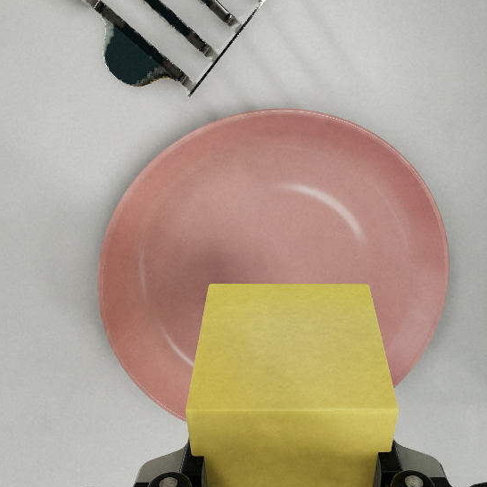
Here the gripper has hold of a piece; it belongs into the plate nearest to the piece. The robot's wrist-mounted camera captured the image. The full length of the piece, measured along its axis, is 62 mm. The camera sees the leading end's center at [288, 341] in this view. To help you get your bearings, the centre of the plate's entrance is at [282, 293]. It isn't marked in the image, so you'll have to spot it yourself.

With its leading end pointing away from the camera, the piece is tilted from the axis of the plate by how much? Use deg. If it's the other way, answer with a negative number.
-11
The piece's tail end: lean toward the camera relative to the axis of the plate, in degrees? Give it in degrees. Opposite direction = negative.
-11
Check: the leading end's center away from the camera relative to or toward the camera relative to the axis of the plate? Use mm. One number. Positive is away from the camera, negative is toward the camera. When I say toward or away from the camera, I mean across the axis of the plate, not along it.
-16
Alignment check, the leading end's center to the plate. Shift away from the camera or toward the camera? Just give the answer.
away
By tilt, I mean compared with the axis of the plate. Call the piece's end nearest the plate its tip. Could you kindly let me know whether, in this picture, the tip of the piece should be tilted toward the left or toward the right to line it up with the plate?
The tip should be tilted toward the left.
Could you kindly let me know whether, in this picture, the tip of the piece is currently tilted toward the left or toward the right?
The tip is tilted toward the right.
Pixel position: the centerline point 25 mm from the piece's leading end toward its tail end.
[289, 387]
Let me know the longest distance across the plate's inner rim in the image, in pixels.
346 px
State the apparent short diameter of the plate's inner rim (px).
316 px
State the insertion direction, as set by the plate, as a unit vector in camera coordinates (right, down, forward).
[-0.17, -0.35, 0.92]
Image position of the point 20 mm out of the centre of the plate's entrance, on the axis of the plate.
[288, 307]
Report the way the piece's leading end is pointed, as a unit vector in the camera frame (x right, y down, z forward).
[-0.03, -0.57, 0.82]
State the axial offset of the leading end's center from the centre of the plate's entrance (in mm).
82 mm
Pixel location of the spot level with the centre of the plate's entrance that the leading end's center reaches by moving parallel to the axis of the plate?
[264, 272]
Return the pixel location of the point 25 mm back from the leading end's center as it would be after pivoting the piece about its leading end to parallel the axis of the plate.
[299, 373]
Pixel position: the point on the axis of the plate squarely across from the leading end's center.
[312, 368]
